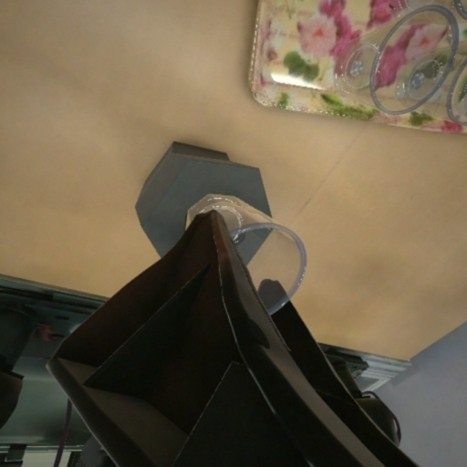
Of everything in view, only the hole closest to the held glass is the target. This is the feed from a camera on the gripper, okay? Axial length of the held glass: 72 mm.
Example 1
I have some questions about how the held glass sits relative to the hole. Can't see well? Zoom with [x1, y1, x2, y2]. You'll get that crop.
[140, 160, 320, 340]
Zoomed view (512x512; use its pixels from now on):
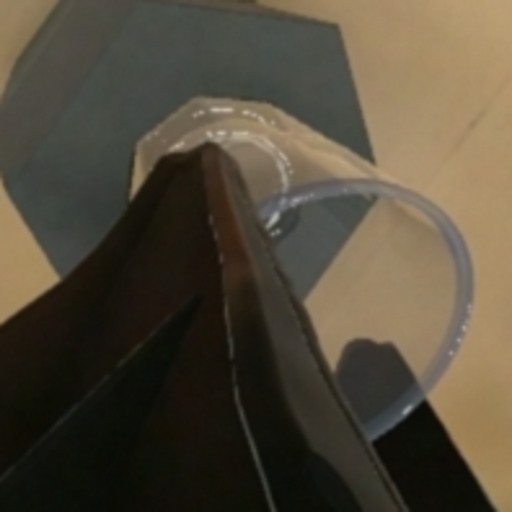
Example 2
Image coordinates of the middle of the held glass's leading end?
(216, 178)
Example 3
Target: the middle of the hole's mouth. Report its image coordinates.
(221, 192)
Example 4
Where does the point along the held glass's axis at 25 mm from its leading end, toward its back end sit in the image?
(244, 221)
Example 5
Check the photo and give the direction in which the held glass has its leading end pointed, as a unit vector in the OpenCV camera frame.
[-0.33, -0.45, 0.83]
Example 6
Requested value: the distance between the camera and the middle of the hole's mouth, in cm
19.0 cm
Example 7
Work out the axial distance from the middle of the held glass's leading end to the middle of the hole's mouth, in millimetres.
7.2
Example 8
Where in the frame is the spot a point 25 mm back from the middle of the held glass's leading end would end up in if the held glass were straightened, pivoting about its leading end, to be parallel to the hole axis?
(255, 212)
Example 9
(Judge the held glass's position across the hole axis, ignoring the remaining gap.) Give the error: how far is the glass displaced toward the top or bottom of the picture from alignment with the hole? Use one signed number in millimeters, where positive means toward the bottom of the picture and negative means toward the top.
-7.4 mm
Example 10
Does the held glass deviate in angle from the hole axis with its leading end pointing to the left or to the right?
right
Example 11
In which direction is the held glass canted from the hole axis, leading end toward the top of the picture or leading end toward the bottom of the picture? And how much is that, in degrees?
4° up
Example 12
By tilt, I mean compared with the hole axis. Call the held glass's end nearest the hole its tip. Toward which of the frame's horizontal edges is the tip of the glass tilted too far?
Toward the top edge
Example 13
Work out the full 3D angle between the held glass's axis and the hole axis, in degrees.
8
